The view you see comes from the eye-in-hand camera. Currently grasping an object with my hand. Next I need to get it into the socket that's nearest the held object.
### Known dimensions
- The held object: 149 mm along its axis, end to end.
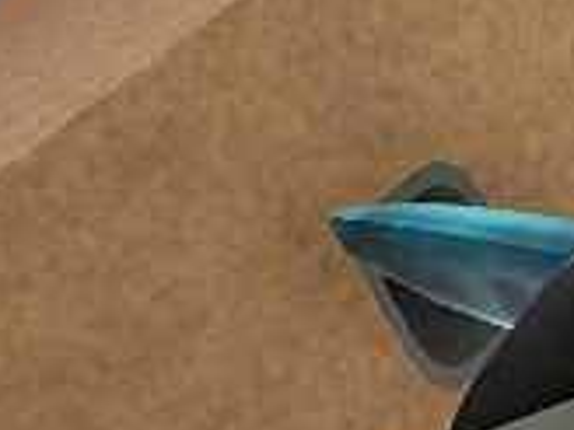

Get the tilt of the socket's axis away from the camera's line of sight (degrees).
36

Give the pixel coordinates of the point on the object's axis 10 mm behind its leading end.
(431, 253)

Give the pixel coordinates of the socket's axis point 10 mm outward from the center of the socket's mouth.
(534, 296)

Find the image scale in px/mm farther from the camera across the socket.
11.4

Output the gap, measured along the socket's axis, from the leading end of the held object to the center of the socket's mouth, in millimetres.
3.8

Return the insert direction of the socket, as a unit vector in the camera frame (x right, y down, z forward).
[-0.57, -0.10, 0.81]

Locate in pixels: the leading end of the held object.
(344, 233)

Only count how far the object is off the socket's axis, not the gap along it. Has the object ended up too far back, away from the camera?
No

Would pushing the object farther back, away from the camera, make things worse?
No

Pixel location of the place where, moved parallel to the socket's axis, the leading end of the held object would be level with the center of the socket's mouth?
(313, 226)

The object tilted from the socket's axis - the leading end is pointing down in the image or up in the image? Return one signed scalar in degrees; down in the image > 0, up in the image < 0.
-1

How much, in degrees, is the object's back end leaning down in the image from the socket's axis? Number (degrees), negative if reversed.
1

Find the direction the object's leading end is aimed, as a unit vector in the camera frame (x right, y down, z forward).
[-0.57, -0.10, 0.81]

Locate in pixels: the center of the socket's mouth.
(446, 276)

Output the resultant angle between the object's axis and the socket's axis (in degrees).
1
